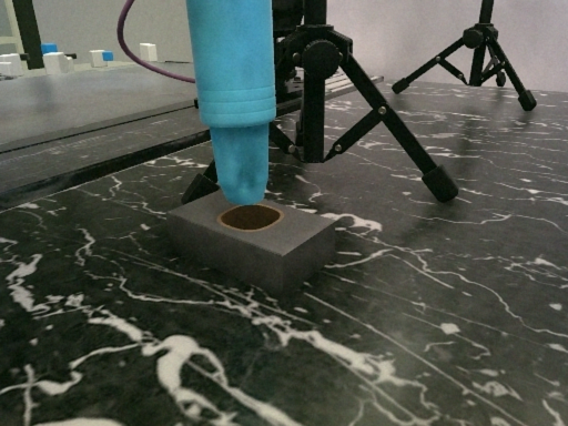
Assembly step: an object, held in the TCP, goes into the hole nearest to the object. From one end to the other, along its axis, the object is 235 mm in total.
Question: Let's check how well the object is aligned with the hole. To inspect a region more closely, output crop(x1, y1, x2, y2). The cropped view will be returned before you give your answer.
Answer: crop(120, 0, 390, 270)
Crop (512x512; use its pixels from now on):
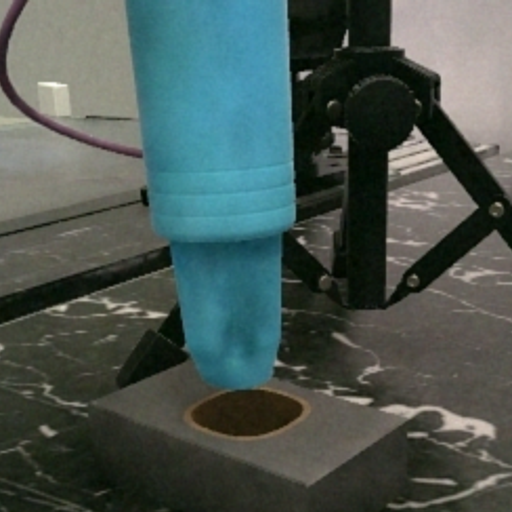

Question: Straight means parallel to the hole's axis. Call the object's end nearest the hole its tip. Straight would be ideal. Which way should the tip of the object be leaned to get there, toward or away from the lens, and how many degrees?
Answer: Away from the lens, 3°

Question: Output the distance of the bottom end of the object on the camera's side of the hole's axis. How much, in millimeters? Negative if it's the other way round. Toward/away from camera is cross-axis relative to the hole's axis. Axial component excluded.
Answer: 7.1

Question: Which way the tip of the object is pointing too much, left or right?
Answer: It points too much to the right.
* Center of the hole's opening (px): [247, 411]
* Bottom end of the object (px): [236, 379]
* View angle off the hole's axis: 65°
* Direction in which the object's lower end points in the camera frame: [0.04, 0.93, 0.37]

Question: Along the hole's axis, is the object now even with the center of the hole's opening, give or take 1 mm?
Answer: No
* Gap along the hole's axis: 11.7 mm
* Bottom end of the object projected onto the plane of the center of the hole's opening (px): [239, 424]
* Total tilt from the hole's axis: 3°
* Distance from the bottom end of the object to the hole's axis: 7.4 mm
